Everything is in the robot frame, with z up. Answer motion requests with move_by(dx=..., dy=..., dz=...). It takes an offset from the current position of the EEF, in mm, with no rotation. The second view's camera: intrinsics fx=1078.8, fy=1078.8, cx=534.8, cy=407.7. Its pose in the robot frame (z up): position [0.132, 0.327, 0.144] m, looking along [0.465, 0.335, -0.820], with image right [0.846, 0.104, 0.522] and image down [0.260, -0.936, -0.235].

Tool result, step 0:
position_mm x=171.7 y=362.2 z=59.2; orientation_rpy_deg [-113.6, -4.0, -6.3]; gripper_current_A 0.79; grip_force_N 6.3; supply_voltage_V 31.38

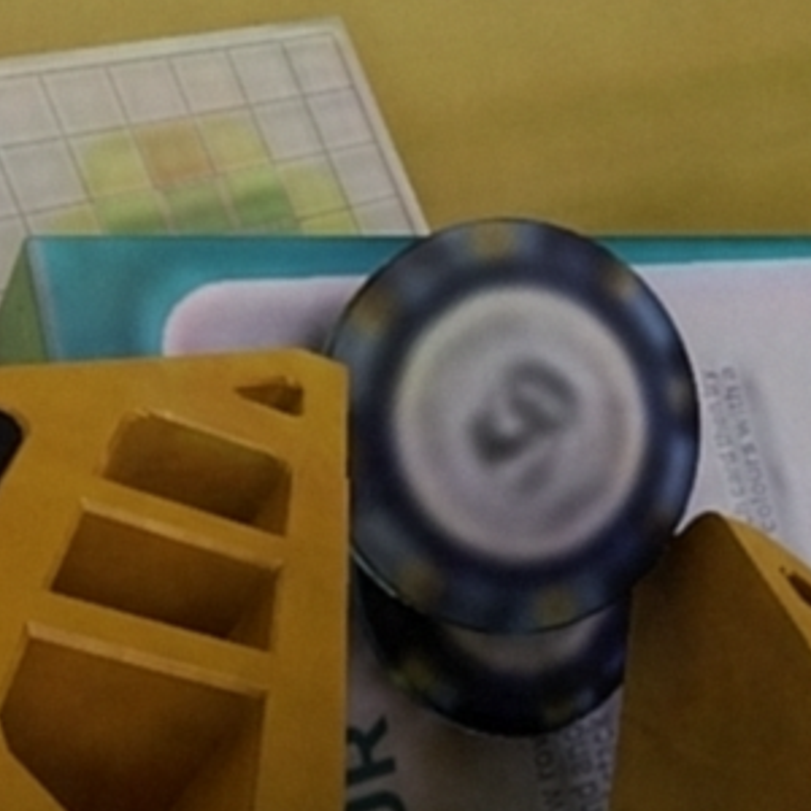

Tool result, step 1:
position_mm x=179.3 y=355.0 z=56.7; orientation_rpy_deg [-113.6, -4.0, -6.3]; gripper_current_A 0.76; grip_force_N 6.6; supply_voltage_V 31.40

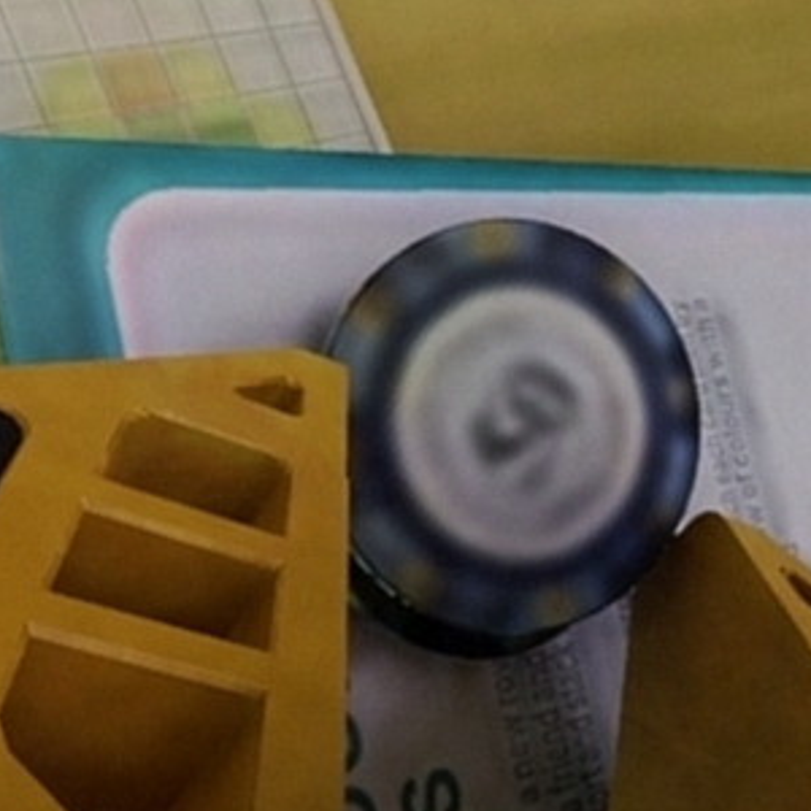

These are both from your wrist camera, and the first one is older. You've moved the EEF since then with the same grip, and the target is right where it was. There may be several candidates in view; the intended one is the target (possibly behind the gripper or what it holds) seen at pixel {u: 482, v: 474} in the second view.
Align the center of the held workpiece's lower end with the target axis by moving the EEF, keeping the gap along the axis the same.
move_by(dx=4.9, dy=-1.1, dz=0.0)
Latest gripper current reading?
0.76 A
